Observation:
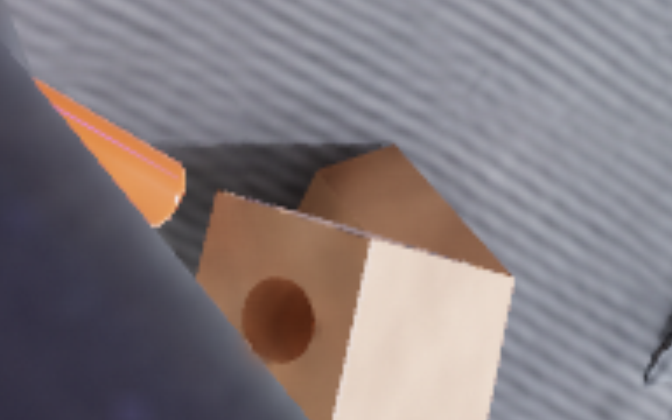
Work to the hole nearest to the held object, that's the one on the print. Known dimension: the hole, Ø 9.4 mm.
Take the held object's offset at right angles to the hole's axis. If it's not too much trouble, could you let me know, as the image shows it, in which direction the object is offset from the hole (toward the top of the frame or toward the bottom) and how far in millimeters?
Toward the top of the frame, 10.7 mm
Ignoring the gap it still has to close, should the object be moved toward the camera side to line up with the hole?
Yes
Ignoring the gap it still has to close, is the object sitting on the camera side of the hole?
No
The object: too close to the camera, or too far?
Too far
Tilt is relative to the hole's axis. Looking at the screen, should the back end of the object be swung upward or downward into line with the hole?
downward
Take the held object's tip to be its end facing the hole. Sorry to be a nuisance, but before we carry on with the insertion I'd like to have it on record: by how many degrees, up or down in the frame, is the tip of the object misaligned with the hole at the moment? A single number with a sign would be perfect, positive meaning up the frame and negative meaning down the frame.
-15°
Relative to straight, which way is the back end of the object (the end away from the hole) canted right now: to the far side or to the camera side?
Far side
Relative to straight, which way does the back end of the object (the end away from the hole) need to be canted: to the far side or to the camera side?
Camera side
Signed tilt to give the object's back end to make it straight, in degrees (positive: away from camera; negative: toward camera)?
-27°
